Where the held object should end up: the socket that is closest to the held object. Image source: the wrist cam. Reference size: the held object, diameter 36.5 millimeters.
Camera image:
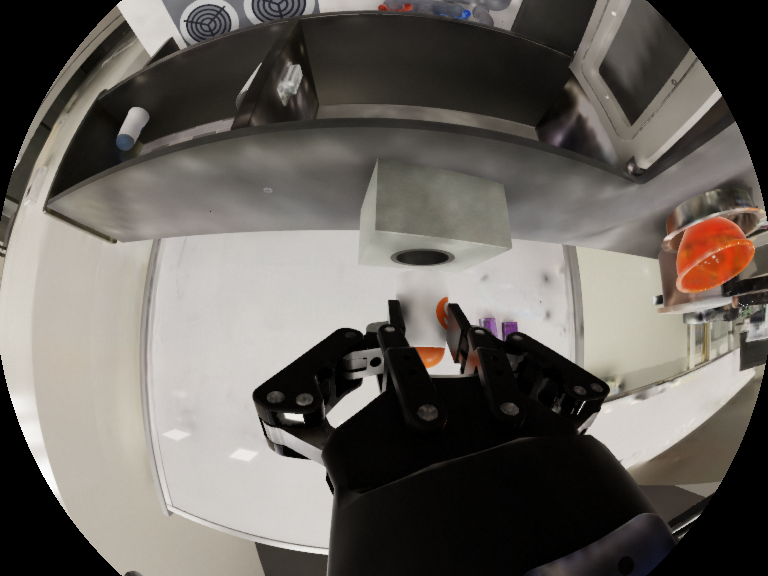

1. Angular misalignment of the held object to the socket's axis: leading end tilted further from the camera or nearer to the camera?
further
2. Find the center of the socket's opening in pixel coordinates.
(422, 258)
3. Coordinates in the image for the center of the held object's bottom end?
(422, 278)
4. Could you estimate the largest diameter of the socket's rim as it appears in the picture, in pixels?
53 px
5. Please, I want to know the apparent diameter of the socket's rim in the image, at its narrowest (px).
15 px
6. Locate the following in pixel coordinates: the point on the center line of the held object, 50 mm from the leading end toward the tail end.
(420, 356)
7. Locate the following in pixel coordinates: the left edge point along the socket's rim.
(396, 258)
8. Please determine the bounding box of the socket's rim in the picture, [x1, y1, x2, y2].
[396, 250, 448, 265]
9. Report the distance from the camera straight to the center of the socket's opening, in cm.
19.1 cm
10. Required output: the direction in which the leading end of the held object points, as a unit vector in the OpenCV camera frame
[0.04, -0.97, 0.25]
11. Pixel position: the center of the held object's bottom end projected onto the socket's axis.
(422, 282)
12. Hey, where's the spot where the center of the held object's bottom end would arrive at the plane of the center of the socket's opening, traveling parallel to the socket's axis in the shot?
(421, 253)
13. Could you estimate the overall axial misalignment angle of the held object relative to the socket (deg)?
5°
